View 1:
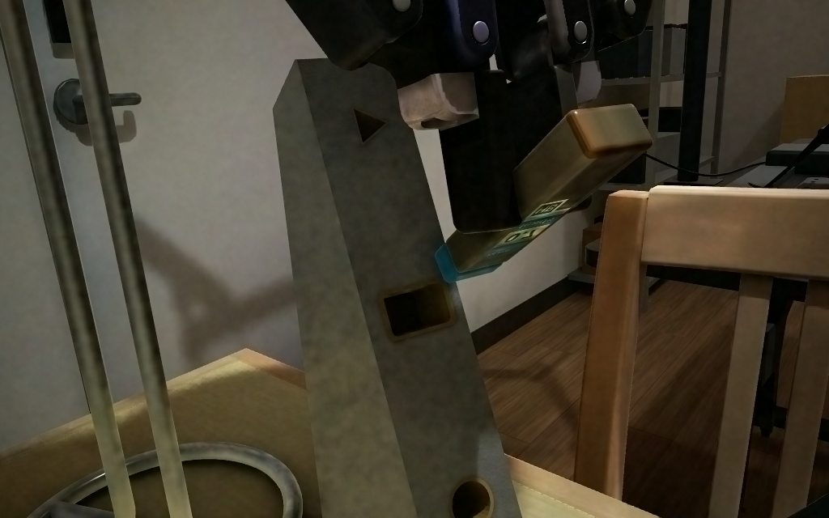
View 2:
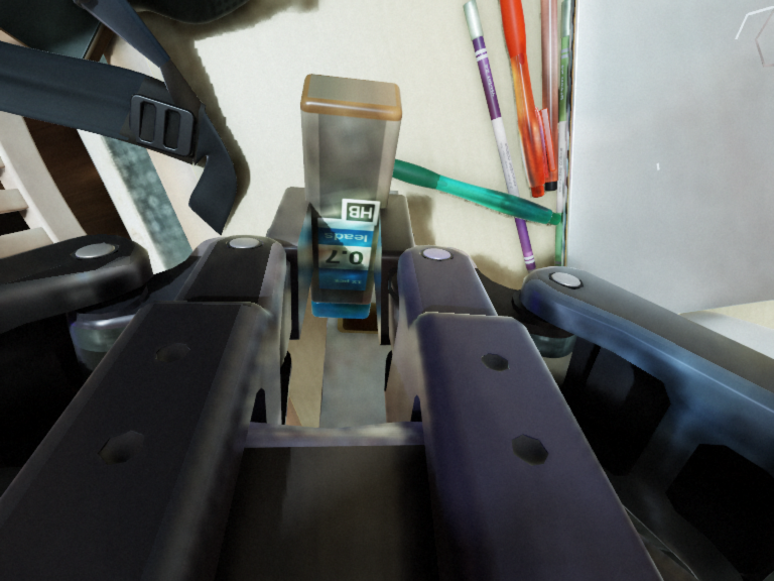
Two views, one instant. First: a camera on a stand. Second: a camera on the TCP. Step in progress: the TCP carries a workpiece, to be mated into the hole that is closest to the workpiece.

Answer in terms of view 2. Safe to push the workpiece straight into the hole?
Not yet. Swing the workpiece's back end 12° to the far side, pivoting on its leading end. Move the workpiece 11 mm right and 10 mm to the far side. Then slide it straight in.
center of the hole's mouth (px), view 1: [417, 308]
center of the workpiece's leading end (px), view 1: [463, 263]
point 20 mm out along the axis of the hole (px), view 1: [446, 299]
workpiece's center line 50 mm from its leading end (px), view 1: [551, 183]
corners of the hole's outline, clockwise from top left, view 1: [382, 295], [440, 280], [451, 320], [393, 337]
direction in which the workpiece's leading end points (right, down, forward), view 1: [-0.35, 0.39, 0.85]
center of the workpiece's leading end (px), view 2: [340, 306]
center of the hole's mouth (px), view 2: [371, 317]
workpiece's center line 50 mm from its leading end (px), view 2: [347, 189]
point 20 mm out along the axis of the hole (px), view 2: [376, 278]
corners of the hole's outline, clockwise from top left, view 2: [343, 303], [397, 306], [400, 332], [342, 329]
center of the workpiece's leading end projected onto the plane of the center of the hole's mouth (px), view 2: [339, 335]
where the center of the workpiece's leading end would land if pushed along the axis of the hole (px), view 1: [441, 272]
